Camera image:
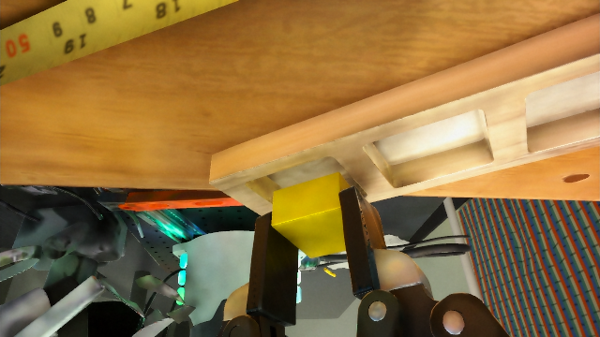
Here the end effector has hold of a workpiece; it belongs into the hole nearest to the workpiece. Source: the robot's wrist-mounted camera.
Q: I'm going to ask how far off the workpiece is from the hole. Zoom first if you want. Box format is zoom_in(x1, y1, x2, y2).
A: zoom_in(190, 40, 440, 290)
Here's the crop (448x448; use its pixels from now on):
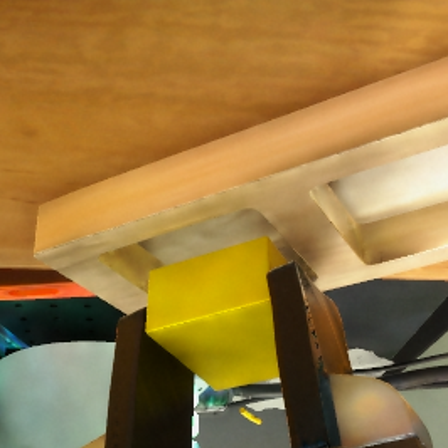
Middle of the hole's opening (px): (211, 267)
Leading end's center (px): (238, 289)
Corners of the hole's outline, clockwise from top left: (92, 255), (253, 205), (321, 278), (180, 313)
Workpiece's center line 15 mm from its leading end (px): (241, 348)
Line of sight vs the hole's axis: 63°
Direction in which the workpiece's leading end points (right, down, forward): [0.00, -0.79, 0.61]
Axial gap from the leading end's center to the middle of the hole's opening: 6 mm
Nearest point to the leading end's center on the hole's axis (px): (212, 291)
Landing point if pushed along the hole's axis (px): (237, 265)
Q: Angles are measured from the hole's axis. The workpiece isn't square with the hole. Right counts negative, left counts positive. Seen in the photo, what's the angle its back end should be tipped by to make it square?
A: -2°
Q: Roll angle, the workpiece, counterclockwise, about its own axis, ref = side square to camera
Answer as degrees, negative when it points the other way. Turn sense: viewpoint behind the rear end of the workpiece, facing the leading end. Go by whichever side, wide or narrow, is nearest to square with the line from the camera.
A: 24
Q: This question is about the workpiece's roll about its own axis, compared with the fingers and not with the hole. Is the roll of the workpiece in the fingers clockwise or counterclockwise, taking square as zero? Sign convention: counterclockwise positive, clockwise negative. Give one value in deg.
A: -1
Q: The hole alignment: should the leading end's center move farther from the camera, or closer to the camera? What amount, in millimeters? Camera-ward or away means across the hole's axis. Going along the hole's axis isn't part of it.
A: 0 mm
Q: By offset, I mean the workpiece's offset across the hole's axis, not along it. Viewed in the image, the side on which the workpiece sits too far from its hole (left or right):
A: Right
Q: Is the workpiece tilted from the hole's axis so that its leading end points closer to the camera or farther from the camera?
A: Farther
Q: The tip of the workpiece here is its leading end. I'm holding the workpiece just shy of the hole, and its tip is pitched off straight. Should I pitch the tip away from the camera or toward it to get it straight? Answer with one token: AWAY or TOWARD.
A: TOWARD
